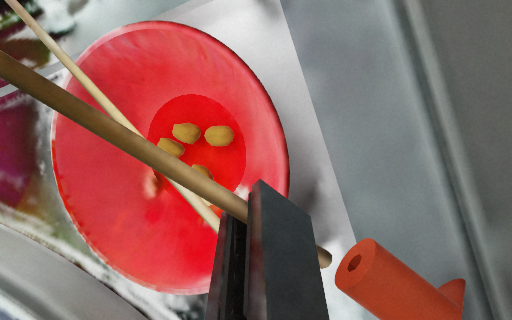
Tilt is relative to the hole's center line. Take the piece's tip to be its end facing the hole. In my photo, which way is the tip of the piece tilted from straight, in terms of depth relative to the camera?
Away from the camera

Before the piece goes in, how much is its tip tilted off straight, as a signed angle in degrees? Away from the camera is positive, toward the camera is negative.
+17°

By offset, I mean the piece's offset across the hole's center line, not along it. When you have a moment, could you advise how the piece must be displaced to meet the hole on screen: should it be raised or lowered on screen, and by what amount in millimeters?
Raised, 5 mm

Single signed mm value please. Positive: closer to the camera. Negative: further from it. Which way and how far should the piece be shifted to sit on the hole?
-4

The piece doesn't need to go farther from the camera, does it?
Yes, it does.

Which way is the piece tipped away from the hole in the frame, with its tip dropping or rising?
rising

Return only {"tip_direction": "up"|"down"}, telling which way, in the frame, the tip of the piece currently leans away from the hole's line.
{"tip_direction": "up"}
